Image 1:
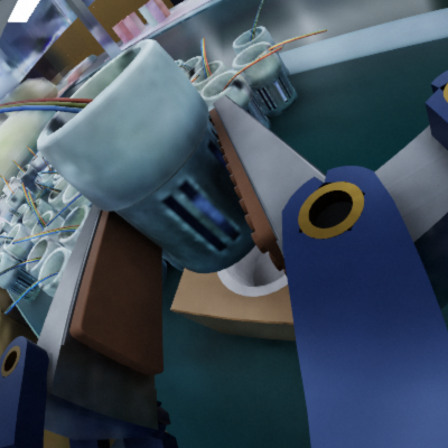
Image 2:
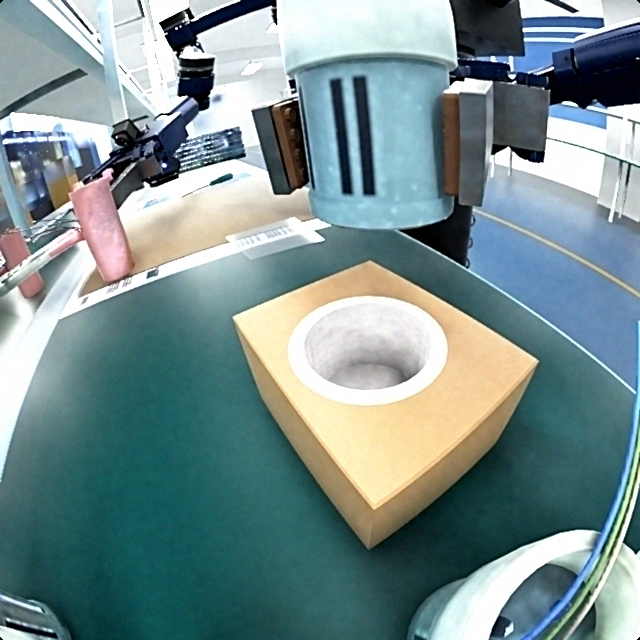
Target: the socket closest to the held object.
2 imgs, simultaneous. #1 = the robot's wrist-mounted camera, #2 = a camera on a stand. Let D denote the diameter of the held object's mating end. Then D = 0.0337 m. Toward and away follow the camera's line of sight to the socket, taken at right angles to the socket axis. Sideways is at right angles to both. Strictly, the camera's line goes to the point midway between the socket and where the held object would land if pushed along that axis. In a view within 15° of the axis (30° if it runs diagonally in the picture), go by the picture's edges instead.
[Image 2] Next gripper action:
Shift the held object 4.3 mm left and 9.3 mm to the near side. Then push it straight in.
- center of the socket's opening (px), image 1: [261, 245]
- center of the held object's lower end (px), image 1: [218, 222]
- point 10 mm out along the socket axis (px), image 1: [249, 233]
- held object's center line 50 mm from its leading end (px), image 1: [97, 96]
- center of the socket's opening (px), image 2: [367, 340]
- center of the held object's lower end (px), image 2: [381, 205]
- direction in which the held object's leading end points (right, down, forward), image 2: [0.12, 0.79, 0.60]
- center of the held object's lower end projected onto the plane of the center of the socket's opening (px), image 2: [382, 319]
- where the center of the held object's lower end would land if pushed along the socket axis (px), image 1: [267, 266]
